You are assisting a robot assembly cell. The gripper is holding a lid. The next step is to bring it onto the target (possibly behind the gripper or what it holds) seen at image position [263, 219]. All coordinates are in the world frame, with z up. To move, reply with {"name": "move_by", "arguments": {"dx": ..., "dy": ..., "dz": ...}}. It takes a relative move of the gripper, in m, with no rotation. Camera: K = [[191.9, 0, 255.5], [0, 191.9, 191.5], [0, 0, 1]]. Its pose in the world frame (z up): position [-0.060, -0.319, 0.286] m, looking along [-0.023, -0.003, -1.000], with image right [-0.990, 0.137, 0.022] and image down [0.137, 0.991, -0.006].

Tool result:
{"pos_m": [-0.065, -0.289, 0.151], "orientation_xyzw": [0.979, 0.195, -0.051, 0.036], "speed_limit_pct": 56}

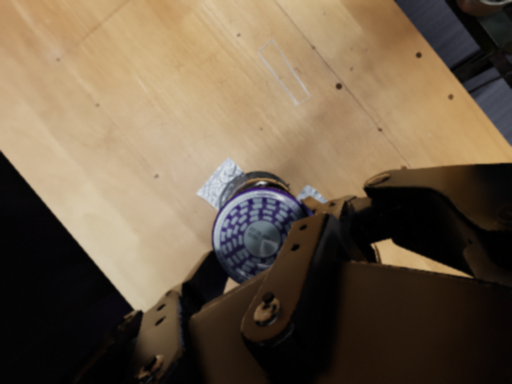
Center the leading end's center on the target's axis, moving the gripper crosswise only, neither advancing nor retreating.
{"name": "move_by", "arguments": {"dx": -0.003, "dy": -0.008, "dz": 0.000}}

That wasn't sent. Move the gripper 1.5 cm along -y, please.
{"name": "move_by", "arguments": {"dx": 0.000, "dy": -0.015, "dz": 0.000}}
